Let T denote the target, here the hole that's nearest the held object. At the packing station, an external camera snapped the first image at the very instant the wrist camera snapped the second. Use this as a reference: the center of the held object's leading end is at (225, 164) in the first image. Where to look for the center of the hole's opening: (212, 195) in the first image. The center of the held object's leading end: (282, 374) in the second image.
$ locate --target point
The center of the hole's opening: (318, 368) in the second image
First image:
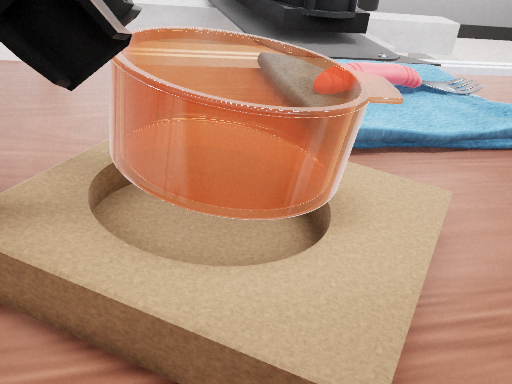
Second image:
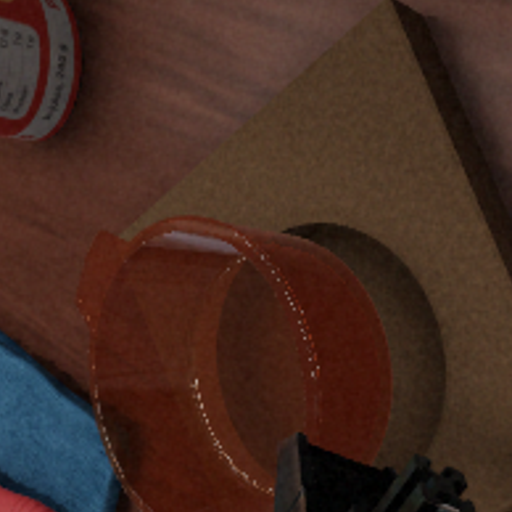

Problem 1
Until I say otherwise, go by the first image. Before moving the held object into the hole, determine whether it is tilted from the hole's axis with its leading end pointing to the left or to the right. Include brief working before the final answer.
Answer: Leading end at (225, 164)
30 mm back along its center line: (239, 84)
If it were straight, that would be at (234, 84)
The difference has a component of 4.7 px to the right
At about 2.96 px/mm, that's 4.7 / 2.96 = 1.6 mm
Its tail end leans asin(1.6 / 30) = 3° that way, so its leading end points to the left
So: Left
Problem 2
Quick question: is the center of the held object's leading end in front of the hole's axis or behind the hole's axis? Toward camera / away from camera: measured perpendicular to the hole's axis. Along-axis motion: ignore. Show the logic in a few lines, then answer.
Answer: The first image: leading end at (225, 164), hole at (212, 195)
The second image: leading end at (282, 374), hole at (318, 368)
Let g be the gap along the axis, d the offset away from the first image's camera, and s the offset to the right in the first image
s ≈ 3.5 mm
In the first image it looks 11.9 mm out along the axis: 0.88 g + 0.48 d = 11.9
In the second image it looks -0.5 mm across the axis (down is positive): 0.59 d - 0.8 s = -0.5
Solving: g = 11.4 mm, d = 3.9 mm
So: Behind
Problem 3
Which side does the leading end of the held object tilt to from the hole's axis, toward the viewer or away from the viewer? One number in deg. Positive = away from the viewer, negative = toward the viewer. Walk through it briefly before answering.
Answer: Leading end at (225, 164)
30 mm back along its center line: (239, 84)
If it were straight, that would be at (234, 84)
The difference has a component of 0.2 px away from the viewer
At about 0.91 px/mm, that's 0.2 / 0.91 = 0.2 mm
Its tail end leans asin(0.2 / 30) = 0° that way
So: 0
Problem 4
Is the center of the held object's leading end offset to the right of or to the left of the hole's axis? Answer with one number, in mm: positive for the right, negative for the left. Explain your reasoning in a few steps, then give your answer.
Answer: Leading end at (225, 164), hole at (212, 195)
Gap along the axis ≈ 11.5 mm
Pushed straight in, it lands at (222, 192)
Its miss has a component of 9.6 px to the right
Scale that way ≈ 2.73 px/mm
Offset = 9.6 / 2.73 = 3.5 mm
So: 3.5
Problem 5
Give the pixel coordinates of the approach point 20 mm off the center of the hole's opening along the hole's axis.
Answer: (217, 145)
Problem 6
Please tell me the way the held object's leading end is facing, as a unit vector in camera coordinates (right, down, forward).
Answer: [-0.18, 0.87, 0.45]
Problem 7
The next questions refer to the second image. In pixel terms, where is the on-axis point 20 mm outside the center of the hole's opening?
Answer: (277, 377)
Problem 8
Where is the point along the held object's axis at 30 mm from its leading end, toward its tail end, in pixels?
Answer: (208, 386)
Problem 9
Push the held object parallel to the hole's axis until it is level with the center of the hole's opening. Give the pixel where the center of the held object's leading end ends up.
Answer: (305, 369)
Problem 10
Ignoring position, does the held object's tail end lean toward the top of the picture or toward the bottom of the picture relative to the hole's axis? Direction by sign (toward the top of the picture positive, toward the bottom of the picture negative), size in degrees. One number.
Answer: 2
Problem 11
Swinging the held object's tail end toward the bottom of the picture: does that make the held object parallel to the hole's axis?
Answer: Yes
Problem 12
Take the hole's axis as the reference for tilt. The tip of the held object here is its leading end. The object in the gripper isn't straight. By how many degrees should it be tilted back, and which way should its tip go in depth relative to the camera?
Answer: 2°, tip away from the camera
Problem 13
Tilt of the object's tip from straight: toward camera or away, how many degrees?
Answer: Toward, 2°
